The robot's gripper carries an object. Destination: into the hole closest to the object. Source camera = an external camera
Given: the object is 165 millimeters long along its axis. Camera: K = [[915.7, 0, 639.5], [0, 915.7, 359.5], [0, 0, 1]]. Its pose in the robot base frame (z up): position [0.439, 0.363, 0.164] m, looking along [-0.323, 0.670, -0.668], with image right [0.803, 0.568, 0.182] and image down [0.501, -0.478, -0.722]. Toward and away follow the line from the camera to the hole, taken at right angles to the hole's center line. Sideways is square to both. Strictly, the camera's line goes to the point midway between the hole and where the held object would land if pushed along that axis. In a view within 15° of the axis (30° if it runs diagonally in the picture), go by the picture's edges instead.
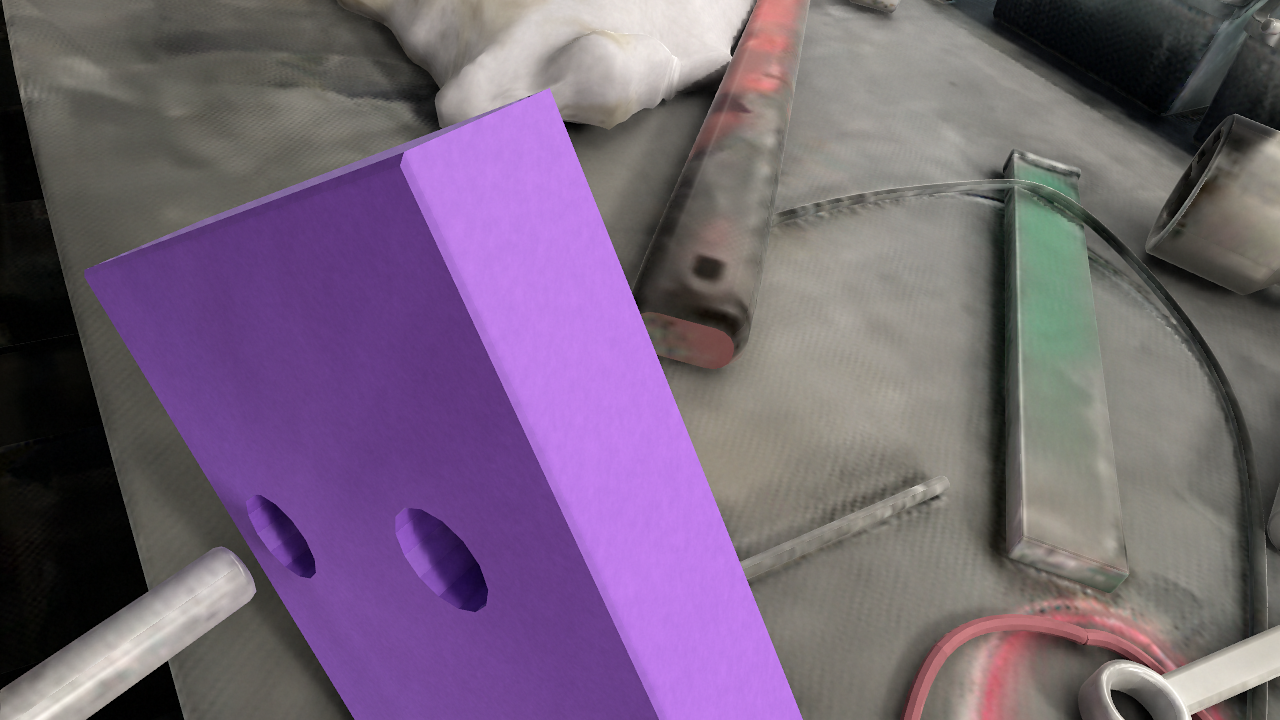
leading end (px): (240,568)
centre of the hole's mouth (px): (280,536)
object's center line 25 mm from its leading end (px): (64,688)
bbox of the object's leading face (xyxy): [221, 542, 260, 594]
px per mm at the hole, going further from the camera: 2.4
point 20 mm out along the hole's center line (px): (153,629)
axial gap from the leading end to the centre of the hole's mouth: 6.0 mm
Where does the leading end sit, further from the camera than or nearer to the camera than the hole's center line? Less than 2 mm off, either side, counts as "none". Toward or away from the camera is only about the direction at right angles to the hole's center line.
further
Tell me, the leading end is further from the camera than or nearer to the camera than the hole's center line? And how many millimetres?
further, 3.2 mm
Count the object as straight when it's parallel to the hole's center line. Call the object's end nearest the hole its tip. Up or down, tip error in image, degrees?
Down 2°
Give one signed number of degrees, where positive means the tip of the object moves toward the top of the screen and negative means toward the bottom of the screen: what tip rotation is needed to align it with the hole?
2
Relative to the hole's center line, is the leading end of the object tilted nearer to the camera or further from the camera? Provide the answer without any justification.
nearer
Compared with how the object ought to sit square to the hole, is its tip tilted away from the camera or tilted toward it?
Toward it
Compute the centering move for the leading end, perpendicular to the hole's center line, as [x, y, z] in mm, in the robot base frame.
[1.4, 0.0, 2.9]
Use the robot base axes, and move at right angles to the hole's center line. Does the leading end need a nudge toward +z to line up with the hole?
yes
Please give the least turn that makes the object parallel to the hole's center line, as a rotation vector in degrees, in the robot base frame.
[-1, 0, 3]
